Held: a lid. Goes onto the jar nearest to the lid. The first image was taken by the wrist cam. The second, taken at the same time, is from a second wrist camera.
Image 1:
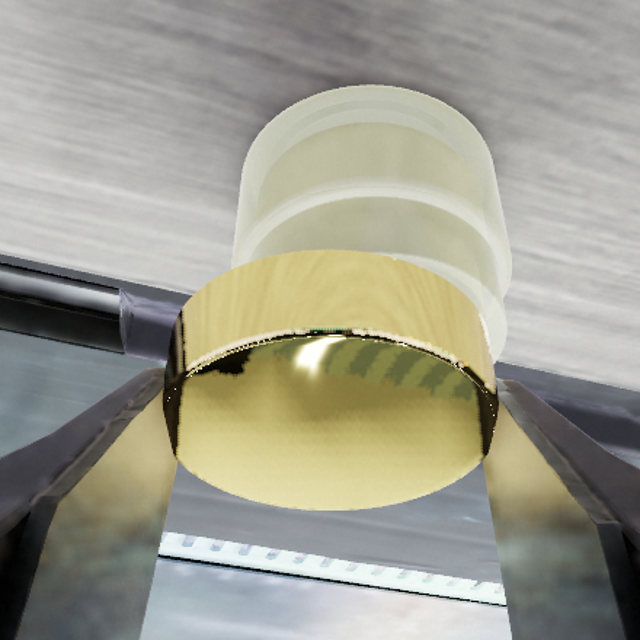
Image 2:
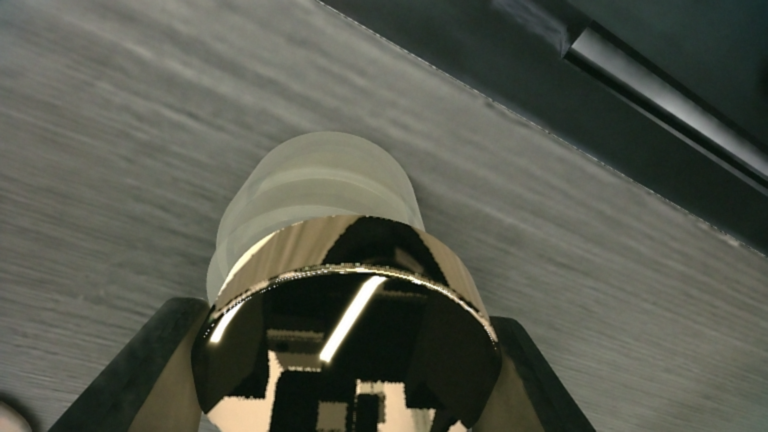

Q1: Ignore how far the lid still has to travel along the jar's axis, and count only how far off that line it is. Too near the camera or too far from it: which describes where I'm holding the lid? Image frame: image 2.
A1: Too far from it.
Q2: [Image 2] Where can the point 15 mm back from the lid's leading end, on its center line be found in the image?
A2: (350, 388)
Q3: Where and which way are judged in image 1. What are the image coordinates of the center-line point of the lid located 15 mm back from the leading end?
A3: (329, 431)
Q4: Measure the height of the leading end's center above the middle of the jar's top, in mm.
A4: 4.5 mm
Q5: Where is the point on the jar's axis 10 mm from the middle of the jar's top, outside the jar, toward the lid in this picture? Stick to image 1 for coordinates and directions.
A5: (375, 389)
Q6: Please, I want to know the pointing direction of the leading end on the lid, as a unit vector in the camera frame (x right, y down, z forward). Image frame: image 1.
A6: [0.00, -0.70, 0.71]
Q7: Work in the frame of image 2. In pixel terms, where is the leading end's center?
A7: (352, 325)
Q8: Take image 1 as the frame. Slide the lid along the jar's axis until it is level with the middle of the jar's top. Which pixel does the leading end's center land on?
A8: (330, 334)
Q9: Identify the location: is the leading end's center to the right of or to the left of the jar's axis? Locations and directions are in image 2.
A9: right
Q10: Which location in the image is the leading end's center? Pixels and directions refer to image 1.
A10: (330, 355)
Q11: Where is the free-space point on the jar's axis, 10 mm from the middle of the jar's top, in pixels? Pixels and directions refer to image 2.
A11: (313, 336)
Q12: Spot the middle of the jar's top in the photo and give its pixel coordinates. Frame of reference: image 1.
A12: (373, 341)
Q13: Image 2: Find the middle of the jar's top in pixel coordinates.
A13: (318, 301)
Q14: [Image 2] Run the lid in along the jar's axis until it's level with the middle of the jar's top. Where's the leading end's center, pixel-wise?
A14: (353, 310)
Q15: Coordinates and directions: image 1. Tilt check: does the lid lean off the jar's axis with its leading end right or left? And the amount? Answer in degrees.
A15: 0°
